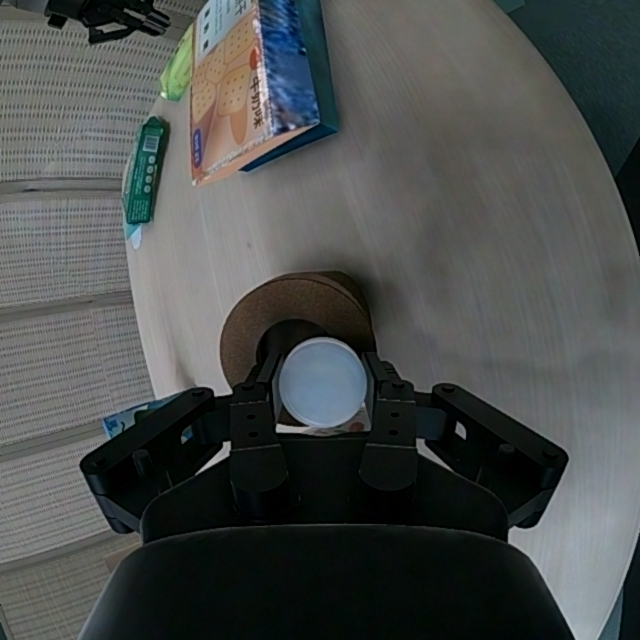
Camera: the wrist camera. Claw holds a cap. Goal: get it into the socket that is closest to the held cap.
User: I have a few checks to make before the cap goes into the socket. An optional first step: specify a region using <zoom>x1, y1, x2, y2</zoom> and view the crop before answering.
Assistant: <zoom>150, 240, 410, 500</zoom>
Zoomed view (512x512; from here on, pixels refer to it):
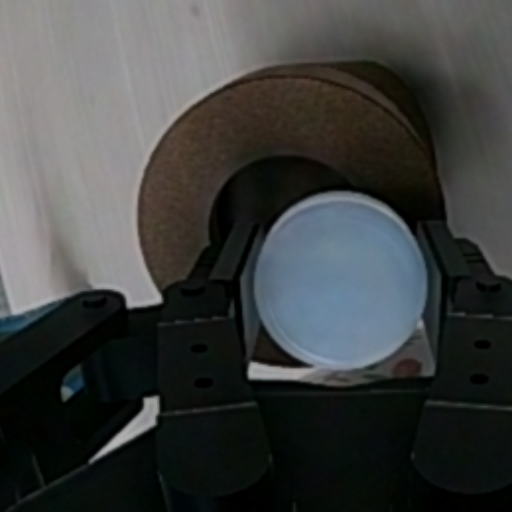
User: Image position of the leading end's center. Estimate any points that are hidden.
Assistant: (340, 271)
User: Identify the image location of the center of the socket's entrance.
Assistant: (288, 234)
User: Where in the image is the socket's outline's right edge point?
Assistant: (369, 245)
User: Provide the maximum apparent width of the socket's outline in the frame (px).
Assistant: 162
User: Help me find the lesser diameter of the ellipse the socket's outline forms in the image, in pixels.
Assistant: 150
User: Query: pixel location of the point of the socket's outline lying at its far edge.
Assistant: (279, 306)
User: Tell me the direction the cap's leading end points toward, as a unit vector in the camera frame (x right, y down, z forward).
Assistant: [0.00, -0.03, 1.00]
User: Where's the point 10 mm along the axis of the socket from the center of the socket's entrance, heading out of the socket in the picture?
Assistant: (284, 248)
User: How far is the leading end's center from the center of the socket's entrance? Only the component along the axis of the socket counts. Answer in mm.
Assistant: 9 mm
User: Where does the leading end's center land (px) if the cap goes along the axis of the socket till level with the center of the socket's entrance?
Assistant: (340, 258)
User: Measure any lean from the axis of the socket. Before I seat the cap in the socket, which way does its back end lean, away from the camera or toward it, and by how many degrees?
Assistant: Toward the camera, by 12 degrees.
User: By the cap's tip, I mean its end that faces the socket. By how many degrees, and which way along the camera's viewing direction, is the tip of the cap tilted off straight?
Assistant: 12° away from the camera
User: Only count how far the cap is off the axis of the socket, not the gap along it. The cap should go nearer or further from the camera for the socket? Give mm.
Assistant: Nearer, 5 mm.
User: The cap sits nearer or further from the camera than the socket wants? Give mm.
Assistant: Further, 5 mm.
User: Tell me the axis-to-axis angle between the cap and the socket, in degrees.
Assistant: 12
